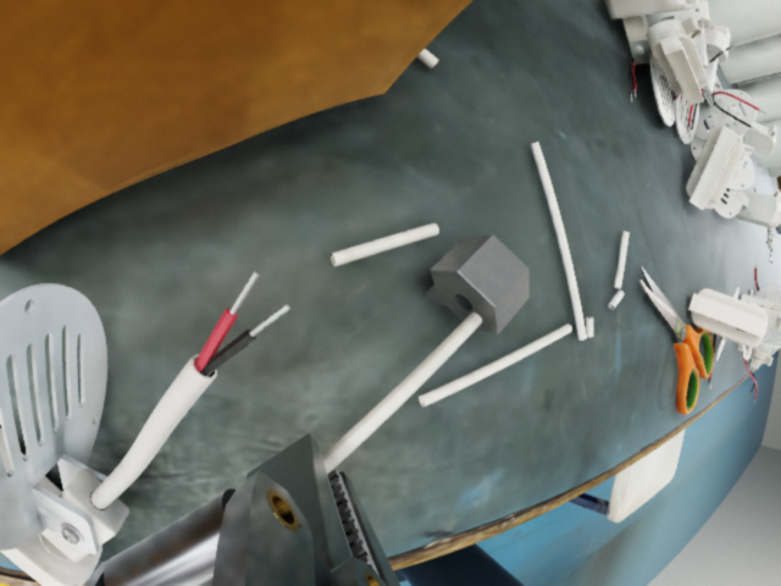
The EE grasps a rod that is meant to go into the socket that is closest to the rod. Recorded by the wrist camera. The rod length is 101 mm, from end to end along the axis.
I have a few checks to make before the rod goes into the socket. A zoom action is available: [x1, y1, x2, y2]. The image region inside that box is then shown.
[400, 270, 530, 400]
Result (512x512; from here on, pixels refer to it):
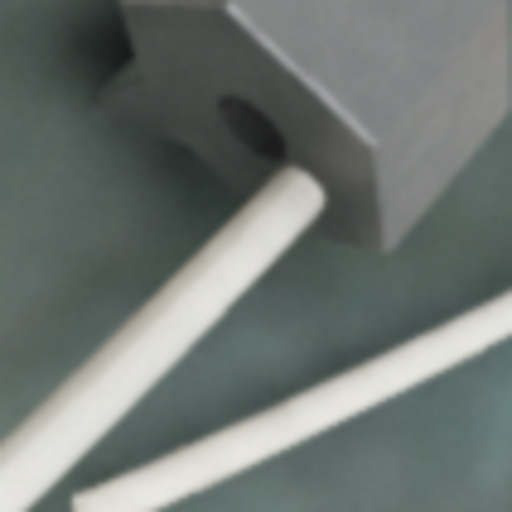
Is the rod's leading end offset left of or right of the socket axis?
Right
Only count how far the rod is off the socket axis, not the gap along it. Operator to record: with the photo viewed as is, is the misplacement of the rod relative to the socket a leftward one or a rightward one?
Rightward
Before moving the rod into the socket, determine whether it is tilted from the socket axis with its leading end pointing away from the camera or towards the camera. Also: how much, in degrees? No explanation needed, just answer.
Away, 11°
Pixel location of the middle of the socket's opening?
[251, 128]
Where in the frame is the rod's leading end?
[301, 189]
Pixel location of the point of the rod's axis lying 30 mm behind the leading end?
[88, 403]
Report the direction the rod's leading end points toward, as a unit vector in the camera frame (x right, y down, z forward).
[0.69, -0.56, 0.46]
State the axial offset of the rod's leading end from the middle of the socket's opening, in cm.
0.14 cm
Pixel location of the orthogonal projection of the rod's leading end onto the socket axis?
[242, 138]
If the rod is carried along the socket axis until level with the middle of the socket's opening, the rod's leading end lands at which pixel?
[310, 179]
